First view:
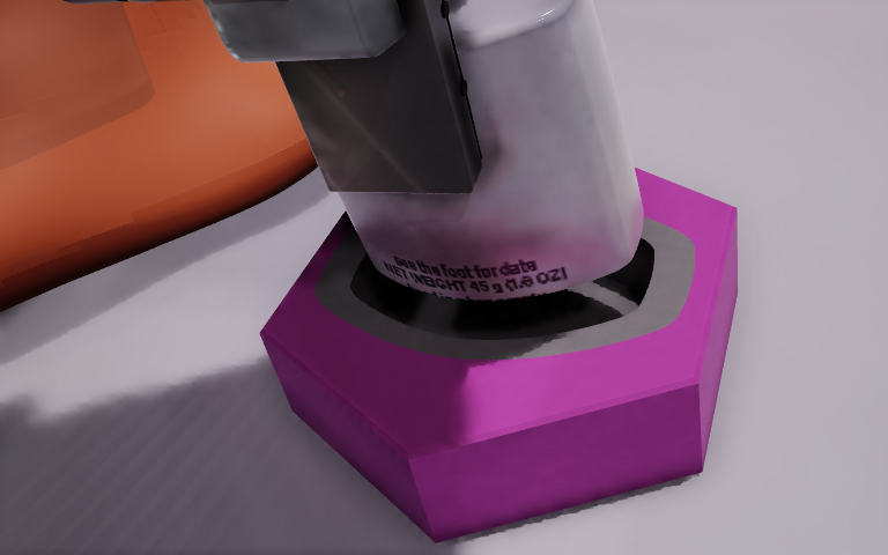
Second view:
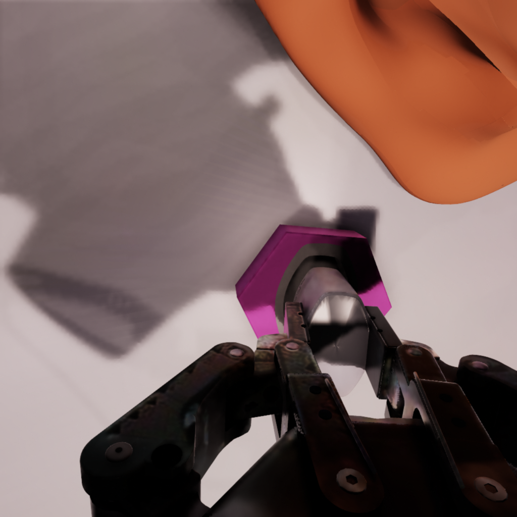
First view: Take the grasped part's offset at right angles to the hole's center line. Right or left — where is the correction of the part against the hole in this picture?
Left
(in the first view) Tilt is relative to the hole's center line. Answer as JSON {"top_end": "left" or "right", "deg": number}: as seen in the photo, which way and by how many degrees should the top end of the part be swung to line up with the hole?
{"top_end": "right", "deg": 7}
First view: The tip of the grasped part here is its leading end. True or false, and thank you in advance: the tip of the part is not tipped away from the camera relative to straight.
False
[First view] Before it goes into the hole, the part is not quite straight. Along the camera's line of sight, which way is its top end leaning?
Toward the camera
